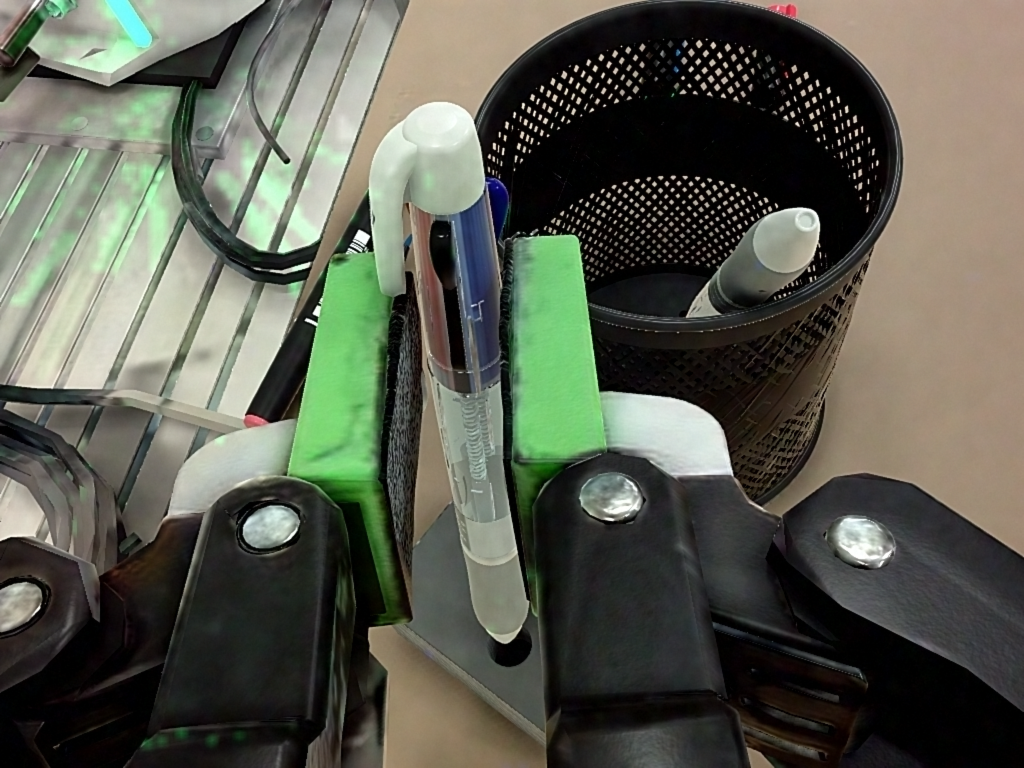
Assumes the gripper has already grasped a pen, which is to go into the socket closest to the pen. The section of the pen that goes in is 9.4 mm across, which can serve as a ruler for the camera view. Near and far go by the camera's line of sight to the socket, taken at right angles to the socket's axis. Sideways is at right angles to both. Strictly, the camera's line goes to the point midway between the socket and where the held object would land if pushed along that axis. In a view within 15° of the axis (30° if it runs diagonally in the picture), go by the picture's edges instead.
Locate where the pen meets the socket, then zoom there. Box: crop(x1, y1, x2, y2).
crop(440, 590, 560, 710)
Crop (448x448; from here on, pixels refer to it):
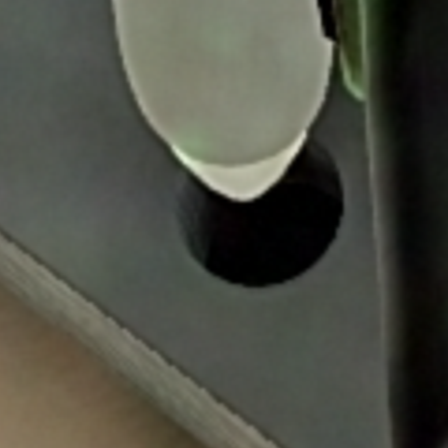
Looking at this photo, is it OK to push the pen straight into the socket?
No. Swing the pen's top 6 degrees left, pivoting on its bottom. Then slide it straight in.
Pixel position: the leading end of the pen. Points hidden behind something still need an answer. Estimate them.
[243, 172]
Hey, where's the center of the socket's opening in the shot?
[258, 200]
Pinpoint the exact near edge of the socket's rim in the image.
[293, 278]
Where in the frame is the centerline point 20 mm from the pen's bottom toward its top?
[227, 46]
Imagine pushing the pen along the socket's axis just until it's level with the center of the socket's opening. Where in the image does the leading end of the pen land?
[256, 202]
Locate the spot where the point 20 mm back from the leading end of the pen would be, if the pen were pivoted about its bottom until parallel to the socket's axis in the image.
[196, 69]
